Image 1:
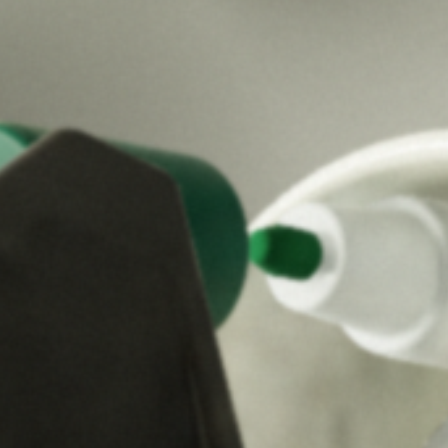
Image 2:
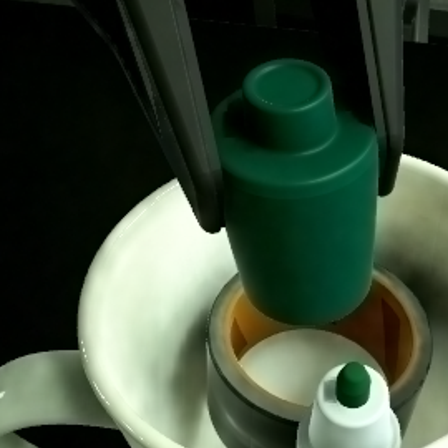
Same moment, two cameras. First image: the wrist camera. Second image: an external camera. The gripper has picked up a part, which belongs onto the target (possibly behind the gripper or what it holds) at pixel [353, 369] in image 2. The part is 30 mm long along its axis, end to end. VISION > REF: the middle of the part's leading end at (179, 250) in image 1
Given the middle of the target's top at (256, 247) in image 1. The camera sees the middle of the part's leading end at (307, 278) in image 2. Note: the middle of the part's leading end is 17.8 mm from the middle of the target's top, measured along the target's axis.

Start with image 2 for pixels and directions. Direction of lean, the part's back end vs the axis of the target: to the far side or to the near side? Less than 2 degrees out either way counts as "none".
none
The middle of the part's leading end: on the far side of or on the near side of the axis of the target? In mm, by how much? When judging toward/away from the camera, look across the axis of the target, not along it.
2.2 mm to the far side
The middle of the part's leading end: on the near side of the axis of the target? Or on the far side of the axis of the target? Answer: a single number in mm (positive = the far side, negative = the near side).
2.2
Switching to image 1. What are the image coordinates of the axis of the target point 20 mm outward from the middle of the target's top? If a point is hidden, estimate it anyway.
(111, 237)
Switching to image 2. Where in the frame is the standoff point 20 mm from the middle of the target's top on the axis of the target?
(353, 277)
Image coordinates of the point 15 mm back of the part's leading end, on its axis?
(300, 192)
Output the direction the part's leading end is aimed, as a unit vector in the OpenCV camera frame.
[-0.03, 0.64, 0.77]
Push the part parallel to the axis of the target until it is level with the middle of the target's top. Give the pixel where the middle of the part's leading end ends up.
(312, 358)
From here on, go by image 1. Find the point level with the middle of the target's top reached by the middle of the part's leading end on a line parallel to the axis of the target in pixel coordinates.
(305, 258)
